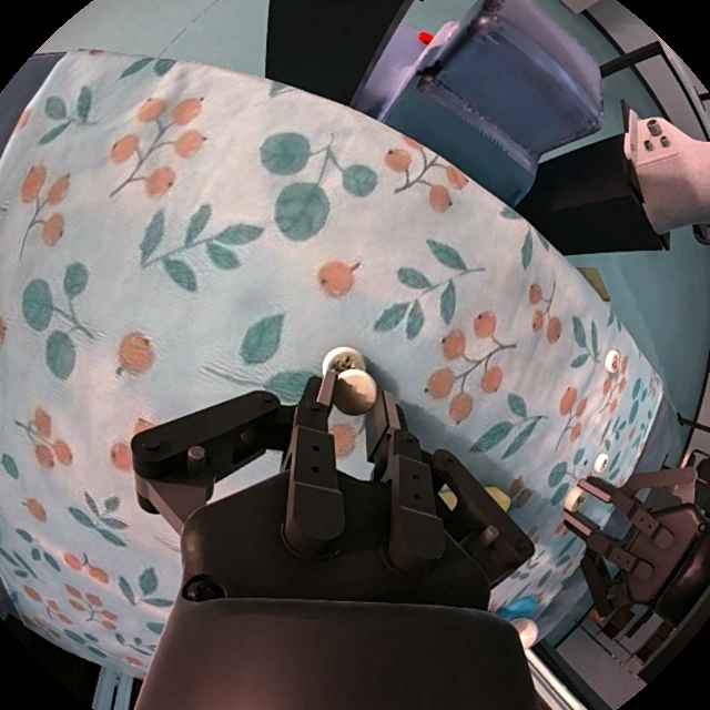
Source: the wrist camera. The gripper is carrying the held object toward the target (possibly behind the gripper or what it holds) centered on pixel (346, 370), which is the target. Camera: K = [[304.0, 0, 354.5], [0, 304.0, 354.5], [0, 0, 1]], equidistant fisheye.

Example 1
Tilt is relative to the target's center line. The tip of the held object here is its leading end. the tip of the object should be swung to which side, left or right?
left

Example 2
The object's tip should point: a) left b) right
a

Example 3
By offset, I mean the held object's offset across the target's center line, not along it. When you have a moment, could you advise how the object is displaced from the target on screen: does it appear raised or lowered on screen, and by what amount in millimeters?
Lowered, 10 mm

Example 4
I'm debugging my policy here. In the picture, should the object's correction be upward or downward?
Upward

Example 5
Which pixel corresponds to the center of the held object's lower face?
(353, 390)

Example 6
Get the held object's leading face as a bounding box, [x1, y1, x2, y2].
[331, 368, 375, 410]

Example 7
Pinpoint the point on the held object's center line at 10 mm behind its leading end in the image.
(354, 395)

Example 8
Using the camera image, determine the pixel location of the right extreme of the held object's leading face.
(375, 389)

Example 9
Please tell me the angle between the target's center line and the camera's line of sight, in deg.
18°

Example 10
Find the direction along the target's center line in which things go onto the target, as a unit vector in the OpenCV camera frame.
[-0.26, -0.17, 0.95]

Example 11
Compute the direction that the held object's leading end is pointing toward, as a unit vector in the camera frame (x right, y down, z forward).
[-0.07, -0.17, 0.98]

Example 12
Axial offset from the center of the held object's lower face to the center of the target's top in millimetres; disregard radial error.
4 mm

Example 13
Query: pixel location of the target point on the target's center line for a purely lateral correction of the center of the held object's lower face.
(348, 372)

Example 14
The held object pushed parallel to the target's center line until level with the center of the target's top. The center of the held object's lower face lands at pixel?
(351, 388)

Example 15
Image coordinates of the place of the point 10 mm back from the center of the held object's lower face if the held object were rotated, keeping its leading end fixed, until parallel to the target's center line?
(358, 395)
